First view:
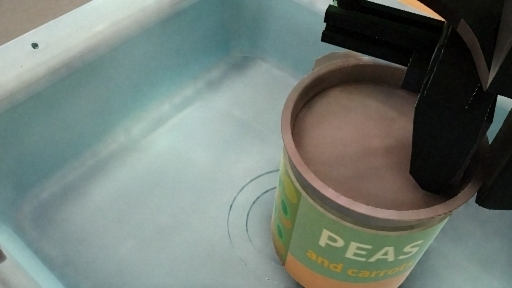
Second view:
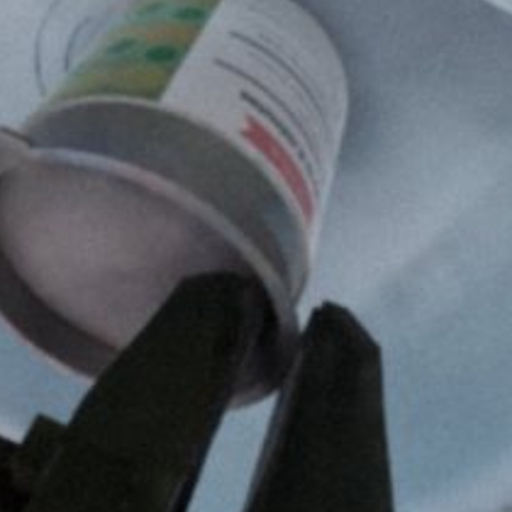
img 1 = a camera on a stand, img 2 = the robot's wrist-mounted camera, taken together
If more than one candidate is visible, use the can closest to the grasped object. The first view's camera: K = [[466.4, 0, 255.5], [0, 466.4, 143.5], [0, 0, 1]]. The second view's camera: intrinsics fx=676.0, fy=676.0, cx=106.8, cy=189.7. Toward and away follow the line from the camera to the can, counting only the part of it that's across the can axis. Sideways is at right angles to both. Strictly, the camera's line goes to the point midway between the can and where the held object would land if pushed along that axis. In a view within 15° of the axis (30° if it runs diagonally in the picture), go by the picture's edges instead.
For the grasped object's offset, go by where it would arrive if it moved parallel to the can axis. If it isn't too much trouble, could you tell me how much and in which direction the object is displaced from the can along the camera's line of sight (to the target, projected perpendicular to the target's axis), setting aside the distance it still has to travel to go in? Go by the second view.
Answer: 0.8 mm away from the camera
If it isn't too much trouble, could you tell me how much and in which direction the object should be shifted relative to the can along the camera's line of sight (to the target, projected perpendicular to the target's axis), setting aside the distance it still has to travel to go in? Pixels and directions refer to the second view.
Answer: 0.8 mm toward the camera
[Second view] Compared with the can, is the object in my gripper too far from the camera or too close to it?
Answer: It's too far from the camera.
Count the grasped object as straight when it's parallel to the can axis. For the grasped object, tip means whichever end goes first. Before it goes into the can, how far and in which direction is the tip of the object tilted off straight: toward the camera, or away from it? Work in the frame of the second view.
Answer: 3° toward the camera
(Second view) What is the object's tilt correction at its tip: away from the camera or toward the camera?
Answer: The tip needs 3° away from the camera.
